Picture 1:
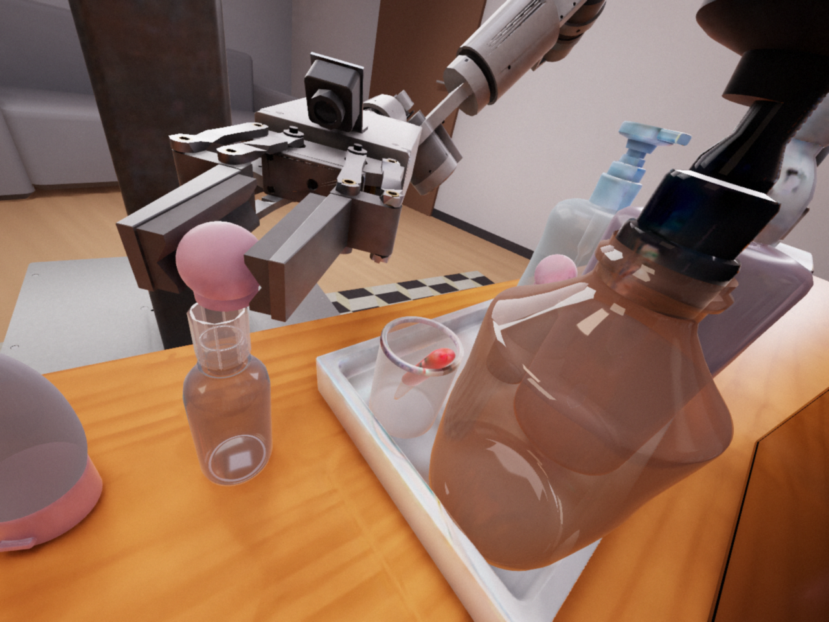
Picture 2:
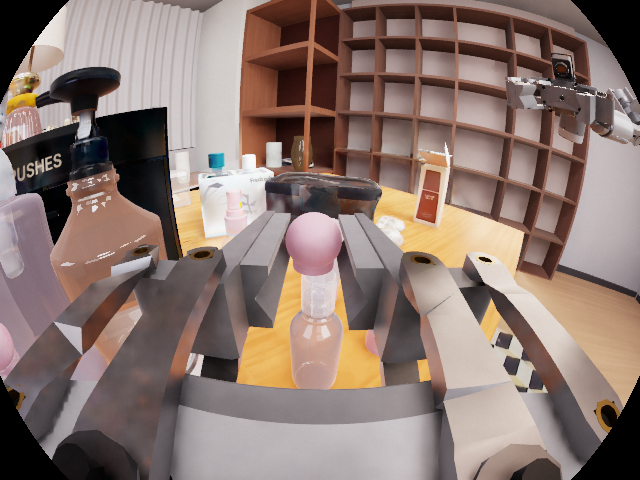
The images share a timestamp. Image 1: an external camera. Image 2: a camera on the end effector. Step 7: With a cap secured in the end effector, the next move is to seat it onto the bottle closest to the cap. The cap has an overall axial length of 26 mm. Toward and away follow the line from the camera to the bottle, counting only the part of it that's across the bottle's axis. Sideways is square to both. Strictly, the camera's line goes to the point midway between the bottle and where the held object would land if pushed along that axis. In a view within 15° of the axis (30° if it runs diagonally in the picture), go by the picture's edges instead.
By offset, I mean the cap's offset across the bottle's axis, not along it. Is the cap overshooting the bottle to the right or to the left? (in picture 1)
right
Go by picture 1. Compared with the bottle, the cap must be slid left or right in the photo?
Left
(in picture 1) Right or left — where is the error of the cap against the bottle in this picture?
Right
